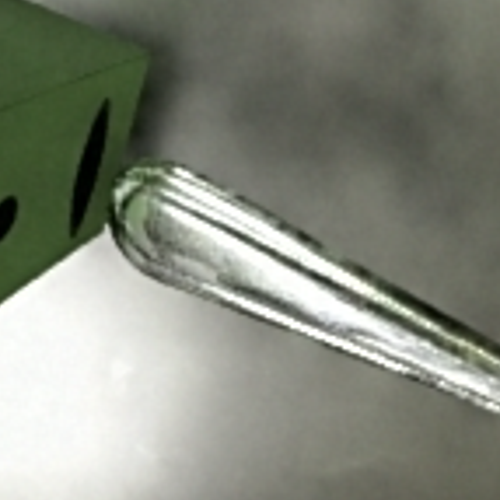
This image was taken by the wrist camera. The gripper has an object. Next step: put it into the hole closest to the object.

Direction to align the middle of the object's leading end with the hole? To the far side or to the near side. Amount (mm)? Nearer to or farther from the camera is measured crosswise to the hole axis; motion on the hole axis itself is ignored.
0.2 mm to the far side

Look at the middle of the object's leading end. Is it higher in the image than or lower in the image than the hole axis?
lower

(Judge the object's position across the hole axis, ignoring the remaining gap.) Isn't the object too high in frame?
No

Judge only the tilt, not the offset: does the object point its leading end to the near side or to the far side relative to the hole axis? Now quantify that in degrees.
0 degrees
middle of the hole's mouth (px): [88, 170]
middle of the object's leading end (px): [110, 193]
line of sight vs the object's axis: 67 degrees
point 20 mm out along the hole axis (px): [181, 215]
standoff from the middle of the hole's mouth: 6.0 mm
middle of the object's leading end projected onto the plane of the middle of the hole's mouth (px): [83, 180]
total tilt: 0 degrees
